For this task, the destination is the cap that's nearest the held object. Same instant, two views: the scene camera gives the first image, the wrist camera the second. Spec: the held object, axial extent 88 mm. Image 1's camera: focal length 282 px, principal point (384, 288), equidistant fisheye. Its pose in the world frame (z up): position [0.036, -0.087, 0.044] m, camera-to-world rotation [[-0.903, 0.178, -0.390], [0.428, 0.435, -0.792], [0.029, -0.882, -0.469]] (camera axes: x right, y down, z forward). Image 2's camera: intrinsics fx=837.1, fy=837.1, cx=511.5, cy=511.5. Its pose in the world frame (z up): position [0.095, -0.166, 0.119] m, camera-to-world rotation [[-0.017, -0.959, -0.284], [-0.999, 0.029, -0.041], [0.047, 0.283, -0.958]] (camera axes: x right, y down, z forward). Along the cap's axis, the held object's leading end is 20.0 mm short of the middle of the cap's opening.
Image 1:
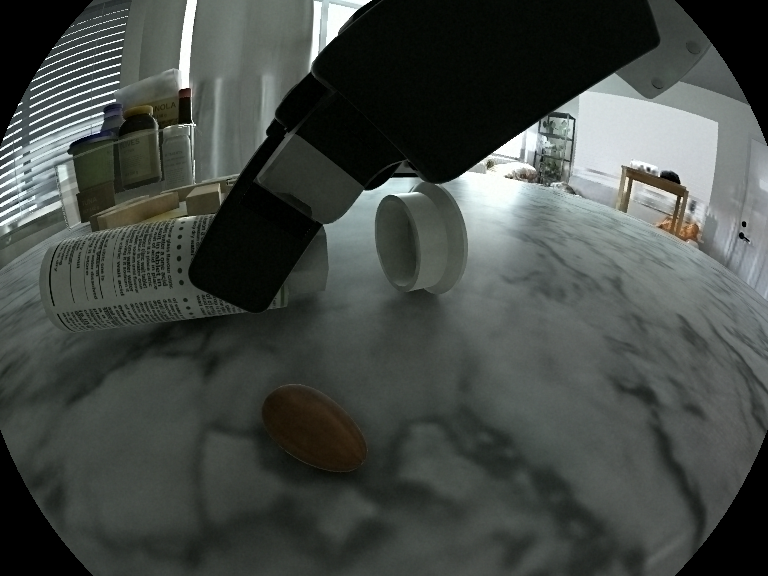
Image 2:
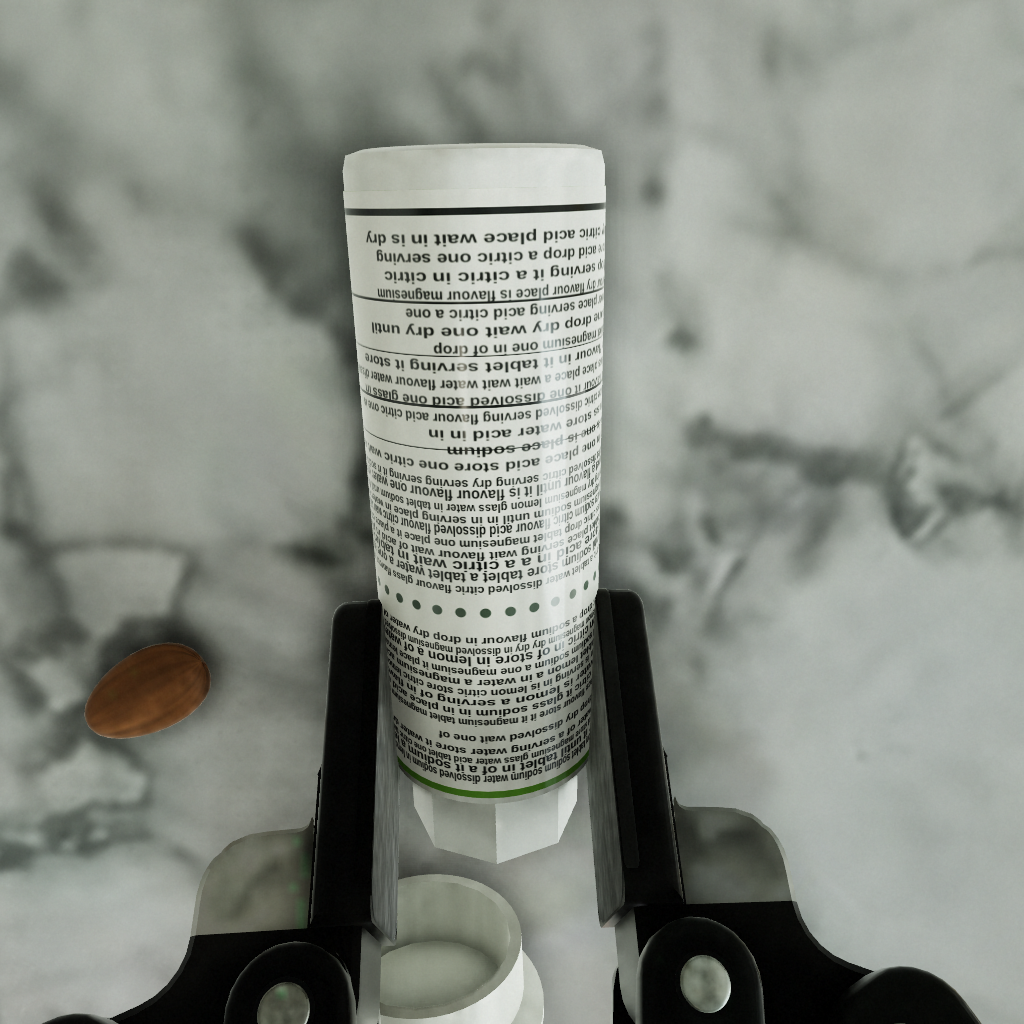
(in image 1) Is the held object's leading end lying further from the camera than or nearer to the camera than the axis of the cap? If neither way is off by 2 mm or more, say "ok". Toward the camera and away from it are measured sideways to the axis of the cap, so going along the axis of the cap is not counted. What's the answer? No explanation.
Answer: Further

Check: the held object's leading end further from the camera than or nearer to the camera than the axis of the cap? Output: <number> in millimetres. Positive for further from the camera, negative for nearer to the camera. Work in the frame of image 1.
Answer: 11.4

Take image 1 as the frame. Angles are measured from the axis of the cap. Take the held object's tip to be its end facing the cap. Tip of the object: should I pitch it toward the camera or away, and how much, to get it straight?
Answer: Toward, 2.9°

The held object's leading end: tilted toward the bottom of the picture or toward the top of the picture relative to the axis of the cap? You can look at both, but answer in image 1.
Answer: Down

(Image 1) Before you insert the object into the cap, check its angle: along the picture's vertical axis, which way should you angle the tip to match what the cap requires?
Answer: Up
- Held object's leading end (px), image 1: (318, 253)
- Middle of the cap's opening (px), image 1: (394, 244)
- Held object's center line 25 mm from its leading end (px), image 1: (236, 260)
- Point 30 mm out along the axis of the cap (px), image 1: (290, 262)
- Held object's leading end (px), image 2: (495, 803)
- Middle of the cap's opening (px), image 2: (425, 938)
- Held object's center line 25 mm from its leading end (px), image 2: (490, 655)
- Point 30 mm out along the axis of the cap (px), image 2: (415, 757)
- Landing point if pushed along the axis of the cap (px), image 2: (498, 919)
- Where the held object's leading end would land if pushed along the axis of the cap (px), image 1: (378, 242)
